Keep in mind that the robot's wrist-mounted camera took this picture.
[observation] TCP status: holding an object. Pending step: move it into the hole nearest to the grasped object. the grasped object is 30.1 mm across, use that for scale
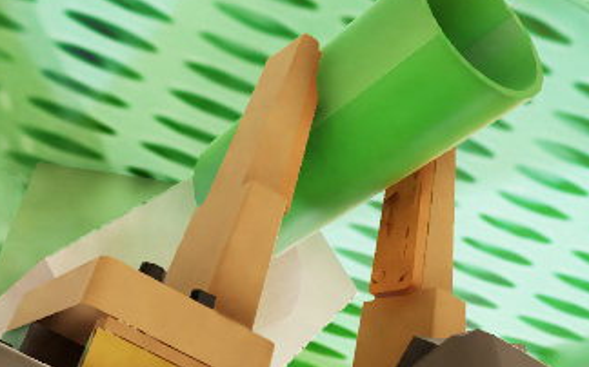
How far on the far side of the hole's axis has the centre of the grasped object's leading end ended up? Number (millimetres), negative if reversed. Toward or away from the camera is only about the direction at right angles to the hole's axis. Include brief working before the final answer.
Leading end at (247, 196), hole at (249, 258)
Gap along the axis ≈ 15.2 mm
Pushed straight in, it lands at (213, 219)
Its miss has a component of 11.8 px closer to the camera
Scale that way ≈ 3.12 px/mm
Offset = 11.8 / 3.12 = 3.8 mm
Answer: -3.8

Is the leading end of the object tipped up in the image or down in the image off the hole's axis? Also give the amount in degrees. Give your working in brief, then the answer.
Leading end at (247, 196)
50 mm back along its center line: (385, 94)
If it were straight, that would be at (386, 98)
The difference has a component of 4.4 px up in the image
At about 5.17 px/mm, that's 4.4 / 5.17 = 0.9 mm
Its rear end leans asin(0.9 / 50) = 1° that way, so its leading end points down in the image
Answer: down, 1°

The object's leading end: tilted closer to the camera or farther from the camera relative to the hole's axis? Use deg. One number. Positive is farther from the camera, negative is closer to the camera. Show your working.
If it were straight, the object would be seen about 42° from end-on
It's seen about 43° from end-on
Its rear end leans 43 - 42 = 1° farther from the camera, so its leading end points closer to the camera
Answer: -1

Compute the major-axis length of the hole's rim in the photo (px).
141 px

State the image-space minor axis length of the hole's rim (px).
102 px

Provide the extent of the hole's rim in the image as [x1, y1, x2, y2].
[192, 194, 301, 329]

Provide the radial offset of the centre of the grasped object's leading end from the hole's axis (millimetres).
13.1 mm
